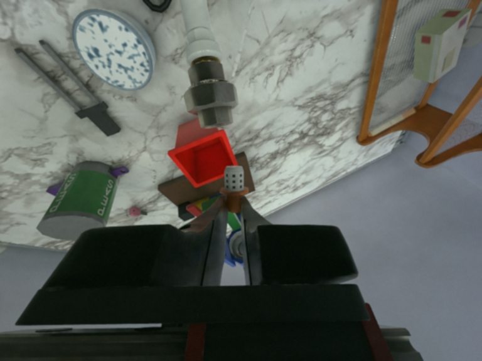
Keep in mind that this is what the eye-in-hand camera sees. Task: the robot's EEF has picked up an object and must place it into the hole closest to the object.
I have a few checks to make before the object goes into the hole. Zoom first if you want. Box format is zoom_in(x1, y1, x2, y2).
zoom_in(120, 70, 280, 230)
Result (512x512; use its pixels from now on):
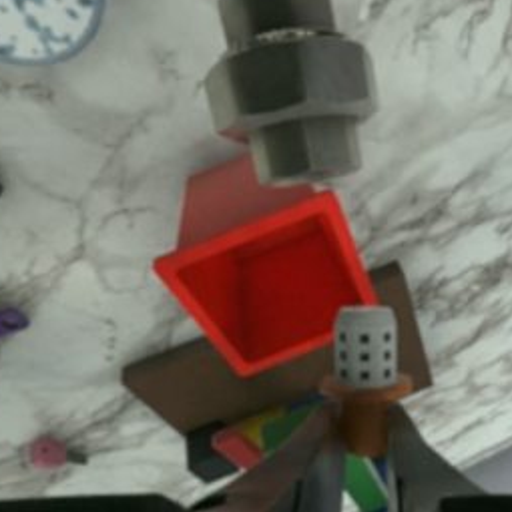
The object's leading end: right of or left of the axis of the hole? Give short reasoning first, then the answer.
Leading end at (365, 309), hole at (312, 179)
Gap along the axis ≈ 36.4 mm
Pushed straight in, it lands at (339, 173)
Its miss has a component of 27.8 px right
Scale that way ≈ 3.82 px/mm
Offset = 27.8 / 3.82 = 7.3 mm
So: right
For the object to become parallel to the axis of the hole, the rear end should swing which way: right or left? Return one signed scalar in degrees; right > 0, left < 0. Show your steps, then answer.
Leading end at (365, 309)
30 mm back along its center line: (366, 411)
If it were straight, that would be at (384, 406)
The difference has a component of 18.1 px left
At about 3.39 px/mm, that's 18.1 / 3.39 = 5.3 mm
Its rear end leans asin(5.3 / 30) = 10° that way, so its leading end points right
So: +10
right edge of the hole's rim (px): (348, 172)
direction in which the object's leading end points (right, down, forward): [0.00, -0.98, -0.20]
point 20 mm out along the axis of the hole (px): (328, 254)
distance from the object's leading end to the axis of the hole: 8.1 mm
